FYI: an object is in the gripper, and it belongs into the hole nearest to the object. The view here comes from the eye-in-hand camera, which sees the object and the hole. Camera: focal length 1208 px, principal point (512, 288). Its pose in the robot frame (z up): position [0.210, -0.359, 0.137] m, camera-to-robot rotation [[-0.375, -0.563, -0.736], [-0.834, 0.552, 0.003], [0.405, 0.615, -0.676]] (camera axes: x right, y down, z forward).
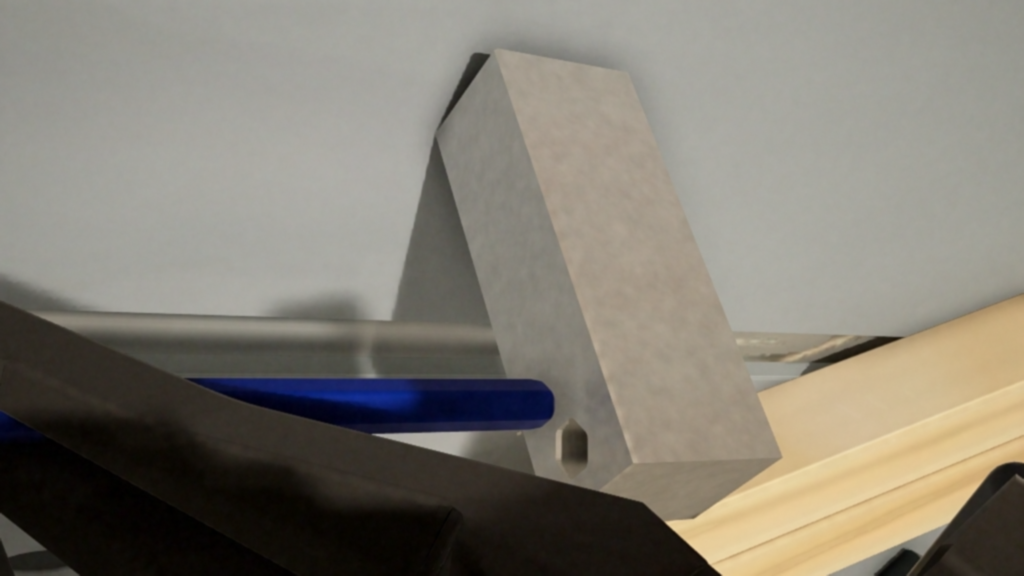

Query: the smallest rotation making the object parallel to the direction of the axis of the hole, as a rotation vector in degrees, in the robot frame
[-1, 1, 1]
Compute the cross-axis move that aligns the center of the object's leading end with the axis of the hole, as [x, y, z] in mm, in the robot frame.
[-3.7, 4.1, 2.9]
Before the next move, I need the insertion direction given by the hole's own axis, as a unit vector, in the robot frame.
[-0.74, -0.67, 0.00]
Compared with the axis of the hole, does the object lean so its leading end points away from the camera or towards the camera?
Away
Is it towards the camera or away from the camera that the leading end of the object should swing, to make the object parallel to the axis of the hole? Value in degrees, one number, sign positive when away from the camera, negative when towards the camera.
-2
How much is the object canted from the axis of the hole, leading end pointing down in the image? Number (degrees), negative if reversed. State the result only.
0
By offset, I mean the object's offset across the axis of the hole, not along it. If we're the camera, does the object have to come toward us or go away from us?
away from us
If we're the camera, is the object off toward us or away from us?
toward us
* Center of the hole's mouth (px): (571, 448)
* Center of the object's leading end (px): (547, 404)
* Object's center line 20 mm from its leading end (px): (416, 405)
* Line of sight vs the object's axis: 53°
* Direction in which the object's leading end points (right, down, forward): [0.82, 0.05, 0.57]
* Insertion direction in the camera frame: [0.84, 0.05, 0.55]
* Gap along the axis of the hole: 0.0050 m
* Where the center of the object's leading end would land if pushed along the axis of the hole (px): (577, 403)
